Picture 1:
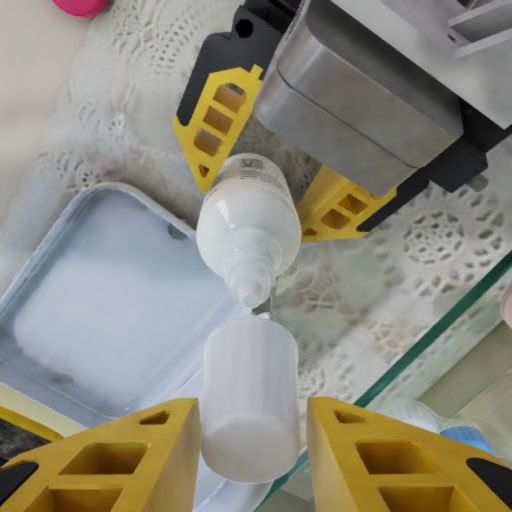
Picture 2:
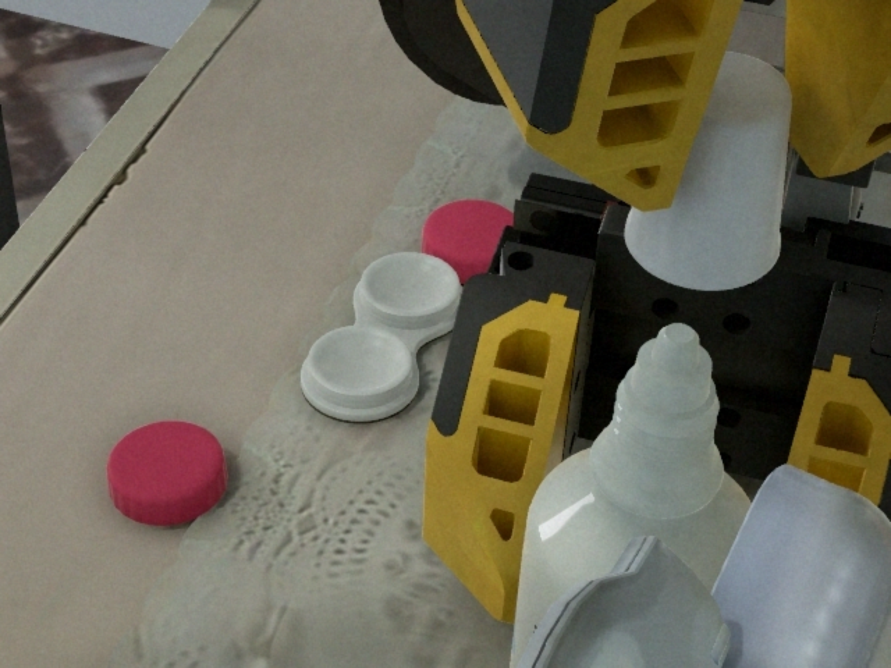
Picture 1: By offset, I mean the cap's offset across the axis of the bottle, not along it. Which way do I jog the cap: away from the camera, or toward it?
toward
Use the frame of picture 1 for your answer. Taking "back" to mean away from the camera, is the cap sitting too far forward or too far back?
too far back
